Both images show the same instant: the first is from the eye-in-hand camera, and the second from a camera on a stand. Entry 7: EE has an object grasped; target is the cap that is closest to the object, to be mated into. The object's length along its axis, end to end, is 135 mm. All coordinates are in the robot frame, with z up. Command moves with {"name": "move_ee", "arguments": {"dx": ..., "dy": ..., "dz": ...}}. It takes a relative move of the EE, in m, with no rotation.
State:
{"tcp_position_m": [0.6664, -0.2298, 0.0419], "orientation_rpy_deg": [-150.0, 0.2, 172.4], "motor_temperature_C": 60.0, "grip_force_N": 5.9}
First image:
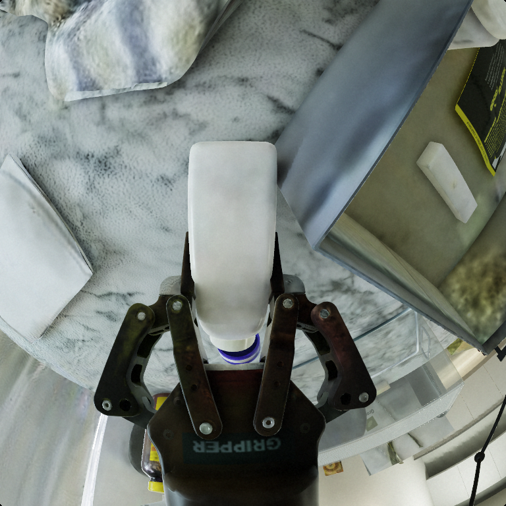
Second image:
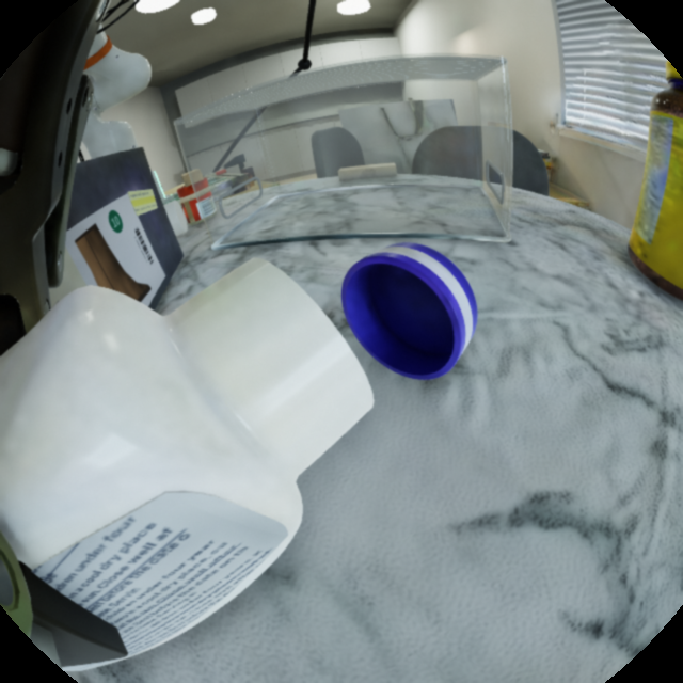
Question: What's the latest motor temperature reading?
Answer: 60.0 C

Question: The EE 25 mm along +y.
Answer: {"name": "move_ee", "arguments": {"dx": 0.0000, "dy": 0.0250, "dz": 0.0000}}
